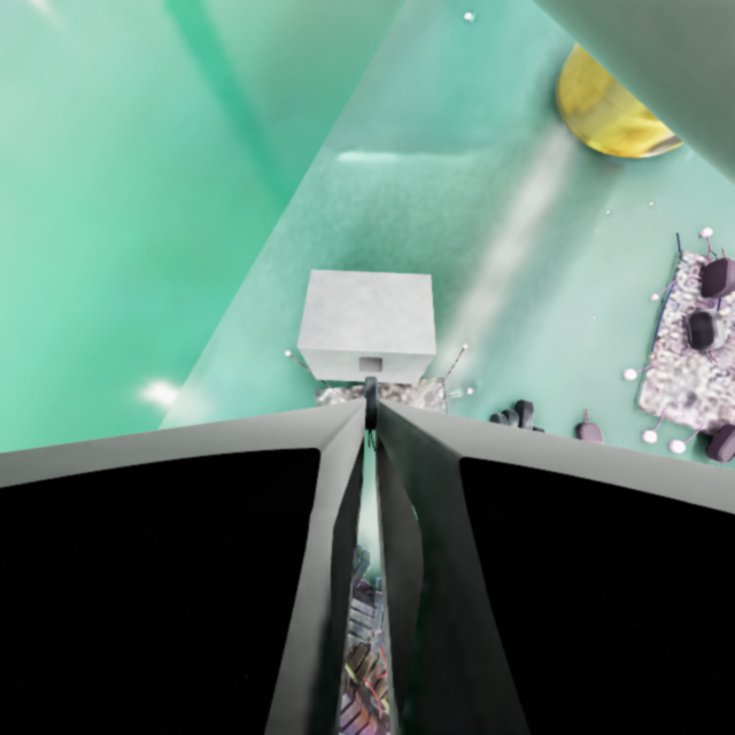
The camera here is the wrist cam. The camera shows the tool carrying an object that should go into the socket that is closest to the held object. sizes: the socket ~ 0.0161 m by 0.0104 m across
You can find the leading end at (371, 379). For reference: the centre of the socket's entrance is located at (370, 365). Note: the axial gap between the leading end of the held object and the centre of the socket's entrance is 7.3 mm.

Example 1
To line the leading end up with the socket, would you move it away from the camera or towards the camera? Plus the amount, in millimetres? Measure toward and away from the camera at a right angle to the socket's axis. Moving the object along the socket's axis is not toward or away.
away, 1.9 mm

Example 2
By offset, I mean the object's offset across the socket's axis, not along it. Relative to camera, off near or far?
Near

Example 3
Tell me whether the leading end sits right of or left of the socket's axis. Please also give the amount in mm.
right, 0.5 mm

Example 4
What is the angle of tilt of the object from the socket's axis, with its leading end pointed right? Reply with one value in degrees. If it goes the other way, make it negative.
-1

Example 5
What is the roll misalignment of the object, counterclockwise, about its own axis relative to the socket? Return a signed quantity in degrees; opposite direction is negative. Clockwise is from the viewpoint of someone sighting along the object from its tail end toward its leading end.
0

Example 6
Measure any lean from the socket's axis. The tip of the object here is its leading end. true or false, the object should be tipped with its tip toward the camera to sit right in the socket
true

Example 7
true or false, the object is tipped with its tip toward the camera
false
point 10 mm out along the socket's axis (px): (369, 387)
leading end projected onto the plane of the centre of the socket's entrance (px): (372, 363)
